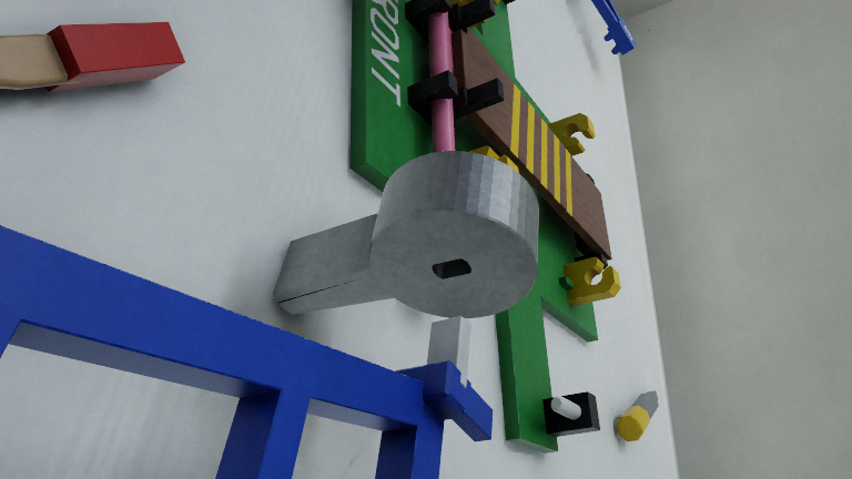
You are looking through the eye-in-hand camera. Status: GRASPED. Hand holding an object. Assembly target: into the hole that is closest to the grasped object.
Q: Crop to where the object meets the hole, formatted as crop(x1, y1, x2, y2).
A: crop(320, 150, 610, 440)
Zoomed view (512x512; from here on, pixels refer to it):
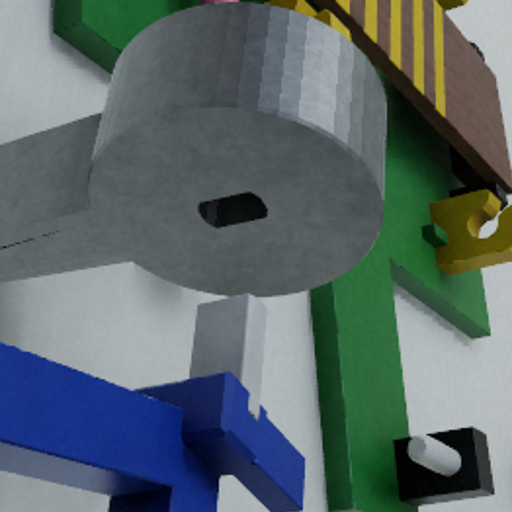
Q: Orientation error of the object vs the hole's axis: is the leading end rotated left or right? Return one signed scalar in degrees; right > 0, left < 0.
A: -1
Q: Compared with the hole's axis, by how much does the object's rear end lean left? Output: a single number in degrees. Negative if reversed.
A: -1
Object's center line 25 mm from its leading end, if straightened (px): (212, 458)
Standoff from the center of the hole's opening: 20.1 mm
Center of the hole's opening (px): (232, 210)
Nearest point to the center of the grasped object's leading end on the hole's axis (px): (218, 312)
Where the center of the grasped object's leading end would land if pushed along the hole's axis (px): (245, 205)
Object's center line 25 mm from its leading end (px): (217, 461)
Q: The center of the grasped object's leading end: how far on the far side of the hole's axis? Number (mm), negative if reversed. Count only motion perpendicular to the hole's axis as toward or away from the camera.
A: -1.5
